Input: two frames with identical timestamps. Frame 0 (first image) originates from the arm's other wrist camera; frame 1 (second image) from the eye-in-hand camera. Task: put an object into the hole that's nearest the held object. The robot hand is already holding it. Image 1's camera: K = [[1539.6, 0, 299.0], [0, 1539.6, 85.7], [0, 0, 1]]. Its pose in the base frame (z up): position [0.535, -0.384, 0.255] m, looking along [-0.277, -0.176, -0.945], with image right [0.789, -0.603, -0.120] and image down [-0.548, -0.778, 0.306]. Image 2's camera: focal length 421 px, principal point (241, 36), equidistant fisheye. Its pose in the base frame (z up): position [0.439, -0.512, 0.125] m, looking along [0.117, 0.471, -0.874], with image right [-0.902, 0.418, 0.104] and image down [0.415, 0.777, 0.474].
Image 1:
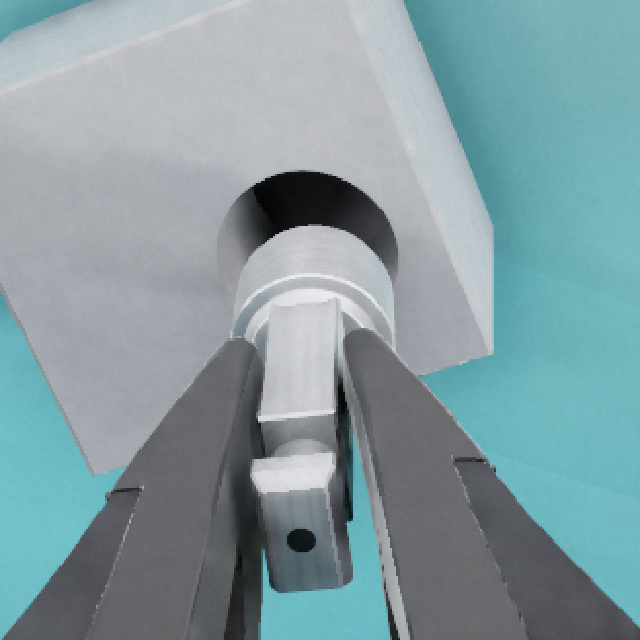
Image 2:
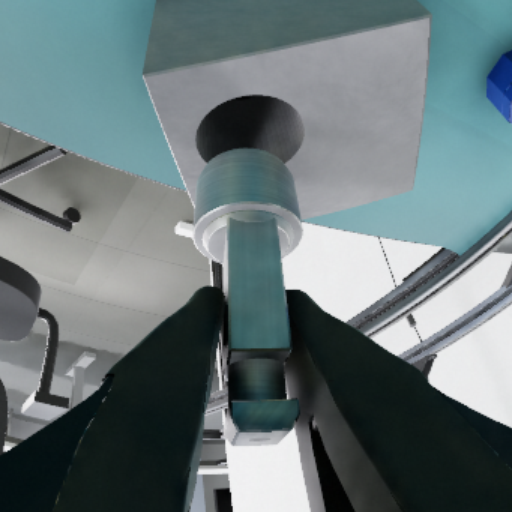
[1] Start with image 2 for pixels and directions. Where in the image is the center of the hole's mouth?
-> (250, 138)

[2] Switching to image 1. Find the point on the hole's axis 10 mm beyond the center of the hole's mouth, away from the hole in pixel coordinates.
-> (298, 285)

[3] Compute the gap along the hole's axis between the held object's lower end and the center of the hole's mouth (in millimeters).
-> 13

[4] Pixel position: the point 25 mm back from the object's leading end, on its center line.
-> (310, 383)

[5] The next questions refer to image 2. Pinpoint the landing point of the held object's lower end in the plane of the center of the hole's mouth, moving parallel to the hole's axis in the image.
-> (239, 141)

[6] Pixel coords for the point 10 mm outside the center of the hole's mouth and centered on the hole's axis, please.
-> (256, 168)

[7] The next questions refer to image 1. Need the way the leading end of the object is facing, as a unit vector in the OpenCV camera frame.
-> [0.04, -0.35, 0.94]

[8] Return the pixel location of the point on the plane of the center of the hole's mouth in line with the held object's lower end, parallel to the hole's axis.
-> (325, 250)

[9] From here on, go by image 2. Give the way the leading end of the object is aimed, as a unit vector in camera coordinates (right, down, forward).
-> [-0.03, -0.42, 0.91]

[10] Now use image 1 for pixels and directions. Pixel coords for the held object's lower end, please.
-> (315, 287)

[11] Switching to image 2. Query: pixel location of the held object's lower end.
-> (244, 180)

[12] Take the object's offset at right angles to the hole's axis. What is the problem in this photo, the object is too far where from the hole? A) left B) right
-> A

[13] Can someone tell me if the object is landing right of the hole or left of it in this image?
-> It's landing left of it.

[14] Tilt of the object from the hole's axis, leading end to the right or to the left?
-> right

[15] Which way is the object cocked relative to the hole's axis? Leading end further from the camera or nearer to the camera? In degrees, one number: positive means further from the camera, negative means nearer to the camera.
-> +4.0

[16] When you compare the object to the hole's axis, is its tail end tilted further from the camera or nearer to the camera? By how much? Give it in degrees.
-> 4.0° nearer

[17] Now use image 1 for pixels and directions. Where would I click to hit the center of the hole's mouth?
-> (306, 256)

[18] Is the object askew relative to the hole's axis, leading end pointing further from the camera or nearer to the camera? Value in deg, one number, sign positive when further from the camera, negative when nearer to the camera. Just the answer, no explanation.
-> -1.4

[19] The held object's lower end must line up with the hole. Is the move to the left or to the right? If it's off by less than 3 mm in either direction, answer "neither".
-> neither
